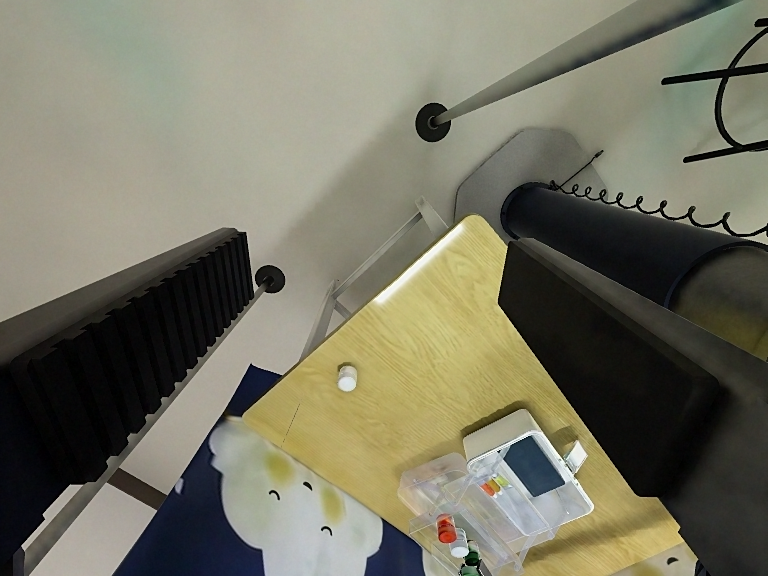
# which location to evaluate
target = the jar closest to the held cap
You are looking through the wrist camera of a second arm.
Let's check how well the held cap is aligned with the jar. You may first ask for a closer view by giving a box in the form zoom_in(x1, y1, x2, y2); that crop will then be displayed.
zoom_in(410, 476, 510, 576)
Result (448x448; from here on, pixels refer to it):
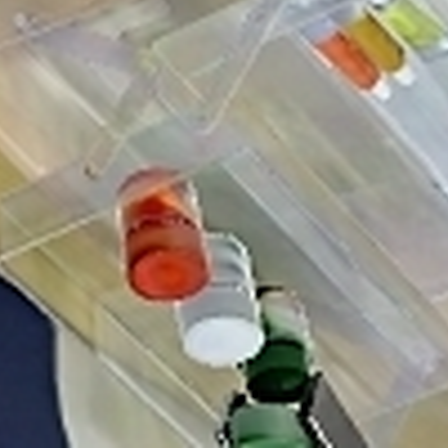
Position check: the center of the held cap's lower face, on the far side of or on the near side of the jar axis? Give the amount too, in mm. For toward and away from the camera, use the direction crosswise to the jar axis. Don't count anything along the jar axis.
Unclear from this view: somewhere between 8 mm to the near side and 6 mm to the far side. I'd look again from closer, or from another side.
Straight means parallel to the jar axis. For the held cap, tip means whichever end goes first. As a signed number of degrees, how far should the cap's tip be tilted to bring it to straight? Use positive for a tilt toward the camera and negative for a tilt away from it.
-10°
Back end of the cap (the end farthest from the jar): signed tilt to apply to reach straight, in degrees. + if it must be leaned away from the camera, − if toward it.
-10°
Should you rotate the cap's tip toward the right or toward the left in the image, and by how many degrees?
Toward the left, 8°
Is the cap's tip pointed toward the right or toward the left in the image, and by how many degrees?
Toward the right, 8°
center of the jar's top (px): (280, 386)
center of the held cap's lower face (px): (272, 418)
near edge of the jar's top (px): (276, 366)
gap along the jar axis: 14 mm
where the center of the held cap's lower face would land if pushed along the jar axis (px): (264, 380)
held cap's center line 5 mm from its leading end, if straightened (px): (275, 433)
